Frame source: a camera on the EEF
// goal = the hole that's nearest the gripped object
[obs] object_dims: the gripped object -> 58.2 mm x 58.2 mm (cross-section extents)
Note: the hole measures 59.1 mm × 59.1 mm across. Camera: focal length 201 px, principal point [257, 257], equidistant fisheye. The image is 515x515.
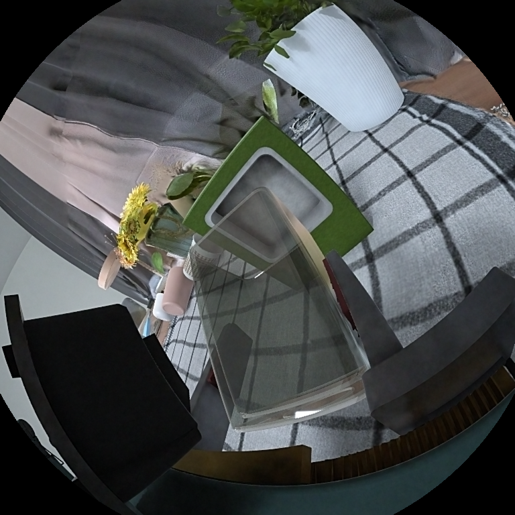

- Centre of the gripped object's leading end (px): [253, 243]
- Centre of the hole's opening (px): [269, 213]
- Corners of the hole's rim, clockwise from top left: [264, 149], [330, 209], [272, 261], [207, 220]
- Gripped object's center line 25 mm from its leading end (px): [267, 276]
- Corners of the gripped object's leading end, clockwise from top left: [184, 253], [262, 181], [312, 235], [248, 282]
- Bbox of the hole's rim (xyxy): [207, 149, 330, 261]
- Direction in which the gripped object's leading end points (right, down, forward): [-0.30, -0.73, 0.61]
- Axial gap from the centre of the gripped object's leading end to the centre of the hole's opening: 19.7 mm
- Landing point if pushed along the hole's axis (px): [253, 226]

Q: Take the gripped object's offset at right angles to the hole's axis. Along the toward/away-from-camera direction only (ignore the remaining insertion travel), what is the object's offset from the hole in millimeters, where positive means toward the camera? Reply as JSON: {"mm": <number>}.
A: {"mm": -8.9}

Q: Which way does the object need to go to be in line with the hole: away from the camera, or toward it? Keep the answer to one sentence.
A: It needs to go toward the camera.

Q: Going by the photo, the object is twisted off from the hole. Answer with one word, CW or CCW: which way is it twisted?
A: CW

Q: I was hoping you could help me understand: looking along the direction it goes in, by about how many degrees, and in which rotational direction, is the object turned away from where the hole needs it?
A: 10° clockwise

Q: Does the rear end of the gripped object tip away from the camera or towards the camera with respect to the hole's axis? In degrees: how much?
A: 11° away

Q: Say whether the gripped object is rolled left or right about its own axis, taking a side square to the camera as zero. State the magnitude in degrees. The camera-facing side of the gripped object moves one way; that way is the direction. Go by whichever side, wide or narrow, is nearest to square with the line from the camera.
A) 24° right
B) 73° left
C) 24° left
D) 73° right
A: C

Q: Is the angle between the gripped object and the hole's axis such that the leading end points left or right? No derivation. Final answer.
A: Left
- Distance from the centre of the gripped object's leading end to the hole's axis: 14.8 mm
